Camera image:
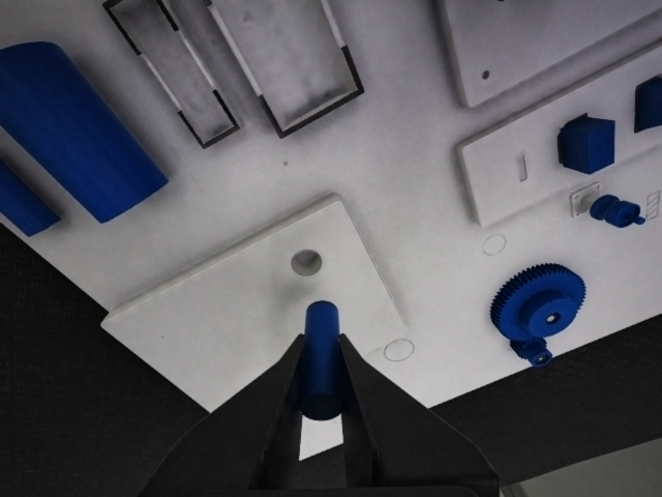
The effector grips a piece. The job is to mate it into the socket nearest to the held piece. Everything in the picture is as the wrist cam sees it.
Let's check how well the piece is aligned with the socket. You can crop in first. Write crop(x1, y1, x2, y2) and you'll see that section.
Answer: crop(250, 200, 460, 410)
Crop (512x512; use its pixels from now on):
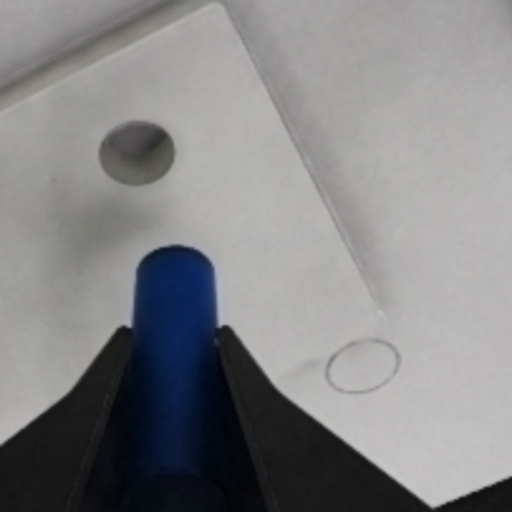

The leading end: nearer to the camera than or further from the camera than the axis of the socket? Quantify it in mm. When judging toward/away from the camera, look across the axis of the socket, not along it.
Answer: further, 13.7 mm

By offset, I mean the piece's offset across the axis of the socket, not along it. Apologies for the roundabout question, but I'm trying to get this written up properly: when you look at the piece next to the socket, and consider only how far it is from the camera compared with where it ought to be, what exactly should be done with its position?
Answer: Move it closer to the camera

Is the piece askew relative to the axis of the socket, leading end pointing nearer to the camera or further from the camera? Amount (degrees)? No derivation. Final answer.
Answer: further, 1°

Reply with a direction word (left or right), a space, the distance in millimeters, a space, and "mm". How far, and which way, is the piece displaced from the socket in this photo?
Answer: right 5.0 mm

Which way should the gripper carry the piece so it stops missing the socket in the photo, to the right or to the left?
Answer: It should carry it to the left.

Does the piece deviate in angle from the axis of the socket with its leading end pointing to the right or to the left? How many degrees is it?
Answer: right, 5°

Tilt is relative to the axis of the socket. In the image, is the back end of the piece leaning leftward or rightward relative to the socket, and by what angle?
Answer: Leftward, 5°

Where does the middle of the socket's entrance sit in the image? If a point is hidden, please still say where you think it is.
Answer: (137, 154)

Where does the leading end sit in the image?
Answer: (175, 275)

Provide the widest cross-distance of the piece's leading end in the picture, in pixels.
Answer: 80 px

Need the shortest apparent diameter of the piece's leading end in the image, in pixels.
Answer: 61 px

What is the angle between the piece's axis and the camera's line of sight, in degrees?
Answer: 41°

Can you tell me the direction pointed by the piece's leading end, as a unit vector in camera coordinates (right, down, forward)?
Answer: [-0.03, -0.48, 0.88]

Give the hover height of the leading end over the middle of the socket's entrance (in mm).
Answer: 25.5 mm

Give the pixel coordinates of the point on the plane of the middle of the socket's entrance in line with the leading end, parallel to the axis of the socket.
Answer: (165, 202)

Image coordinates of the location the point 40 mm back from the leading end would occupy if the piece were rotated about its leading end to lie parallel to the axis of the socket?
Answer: (199, 448)
